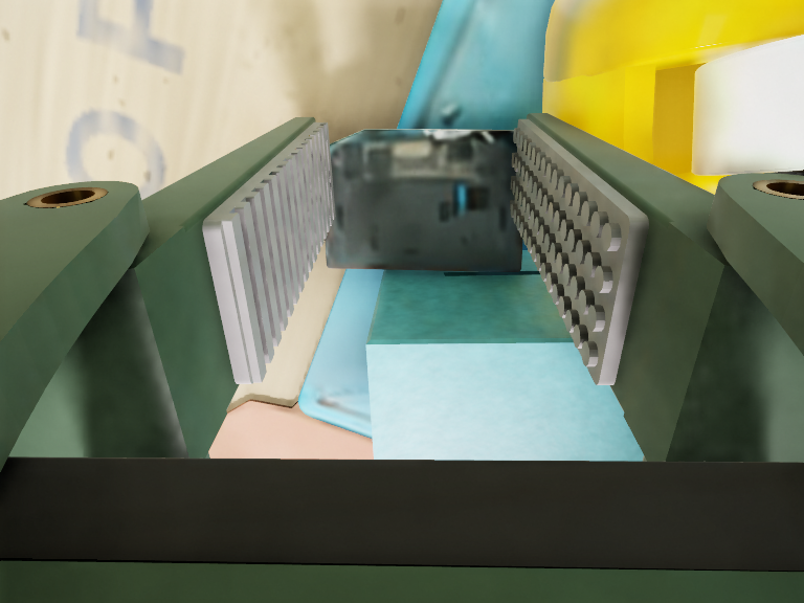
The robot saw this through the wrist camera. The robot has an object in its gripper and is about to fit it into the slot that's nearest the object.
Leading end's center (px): (421, 270)
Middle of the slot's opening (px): (546, 272)
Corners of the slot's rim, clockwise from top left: (443, 272), (648, 268), (653, 272), (443, 276)
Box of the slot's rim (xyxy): [443, 268, 653, 276]
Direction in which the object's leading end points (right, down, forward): [0.02, 0.96, 0.29]
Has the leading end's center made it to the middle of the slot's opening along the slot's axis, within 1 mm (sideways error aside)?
Yes
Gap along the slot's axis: 0.5 mm
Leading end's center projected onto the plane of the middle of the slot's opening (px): (421, 272)
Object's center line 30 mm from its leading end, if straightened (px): (418, 143)
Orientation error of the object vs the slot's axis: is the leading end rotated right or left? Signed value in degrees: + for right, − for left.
0.3
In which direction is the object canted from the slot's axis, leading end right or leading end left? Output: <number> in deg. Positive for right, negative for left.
0.3
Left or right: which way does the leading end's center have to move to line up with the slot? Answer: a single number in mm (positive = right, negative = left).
30.0
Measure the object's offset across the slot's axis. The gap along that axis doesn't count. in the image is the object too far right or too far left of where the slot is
too far left
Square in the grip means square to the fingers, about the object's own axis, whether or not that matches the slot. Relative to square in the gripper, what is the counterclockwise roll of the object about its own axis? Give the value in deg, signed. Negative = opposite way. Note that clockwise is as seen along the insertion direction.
-7.0
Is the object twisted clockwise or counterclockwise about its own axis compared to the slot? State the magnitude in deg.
Clockwise, 6.0°
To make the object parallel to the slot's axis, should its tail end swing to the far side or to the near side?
Near side
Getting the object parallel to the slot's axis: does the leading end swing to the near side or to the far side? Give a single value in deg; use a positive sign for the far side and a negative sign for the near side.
6.1
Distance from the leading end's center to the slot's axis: 30.0 mm
